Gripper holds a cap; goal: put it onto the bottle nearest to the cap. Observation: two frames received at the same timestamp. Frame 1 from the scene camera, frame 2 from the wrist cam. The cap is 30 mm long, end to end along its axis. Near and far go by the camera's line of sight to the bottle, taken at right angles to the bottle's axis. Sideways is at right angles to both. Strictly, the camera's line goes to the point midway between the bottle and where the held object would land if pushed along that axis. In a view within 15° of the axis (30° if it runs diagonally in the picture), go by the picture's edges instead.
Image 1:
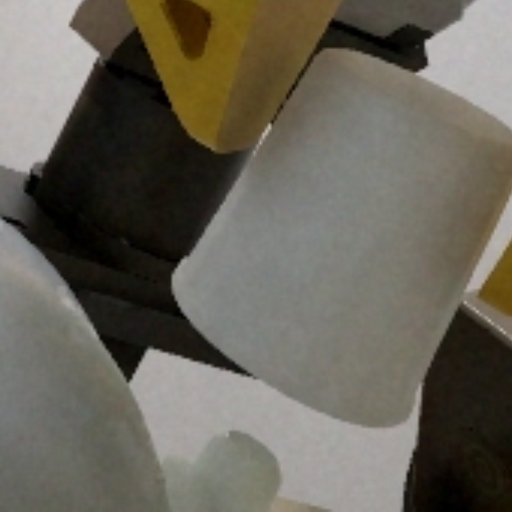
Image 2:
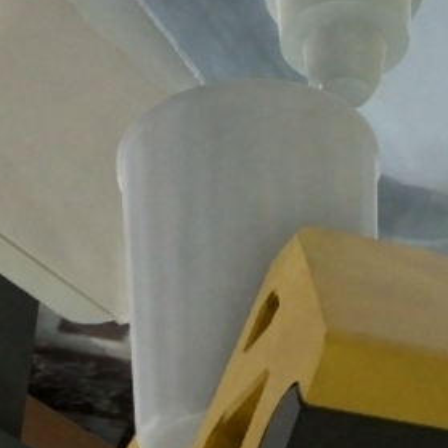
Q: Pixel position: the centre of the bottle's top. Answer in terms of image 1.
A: x=253, y=447
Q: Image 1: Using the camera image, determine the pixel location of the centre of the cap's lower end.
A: x=284, y=344
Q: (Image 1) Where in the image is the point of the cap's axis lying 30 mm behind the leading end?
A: x=423, y=95
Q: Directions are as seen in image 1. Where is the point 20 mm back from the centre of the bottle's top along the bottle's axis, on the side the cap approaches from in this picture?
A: x=347, y=274
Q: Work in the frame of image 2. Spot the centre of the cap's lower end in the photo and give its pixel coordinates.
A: x=247, y=158
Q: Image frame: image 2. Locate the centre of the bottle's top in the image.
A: x=344, y=94
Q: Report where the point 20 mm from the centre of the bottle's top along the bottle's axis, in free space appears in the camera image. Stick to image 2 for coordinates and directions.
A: x=343, y=269
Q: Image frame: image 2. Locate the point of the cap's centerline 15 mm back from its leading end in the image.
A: x=252, y=295
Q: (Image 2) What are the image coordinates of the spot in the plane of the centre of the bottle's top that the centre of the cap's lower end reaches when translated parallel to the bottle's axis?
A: x=251, y=90
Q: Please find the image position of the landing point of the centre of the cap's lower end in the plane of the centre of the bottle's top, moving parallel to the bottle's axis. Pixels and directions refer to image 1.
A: x=249, y=410
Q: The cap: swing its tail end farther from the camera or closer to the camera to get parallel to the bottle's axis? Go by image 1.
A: farther
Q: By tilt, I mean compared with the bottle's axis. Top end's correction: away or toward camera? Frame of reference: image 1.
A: away
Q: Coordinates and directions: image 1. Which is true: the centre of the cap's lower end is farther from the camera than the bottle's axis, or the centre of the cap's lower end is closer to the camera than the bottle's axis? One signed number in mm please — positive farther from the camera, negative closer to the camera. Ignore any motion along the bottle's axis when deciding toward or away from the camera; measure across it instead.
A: 8.8
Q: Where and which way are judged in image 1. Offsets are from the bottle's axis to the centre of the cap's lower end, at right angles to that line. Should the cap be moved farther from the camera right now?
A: No
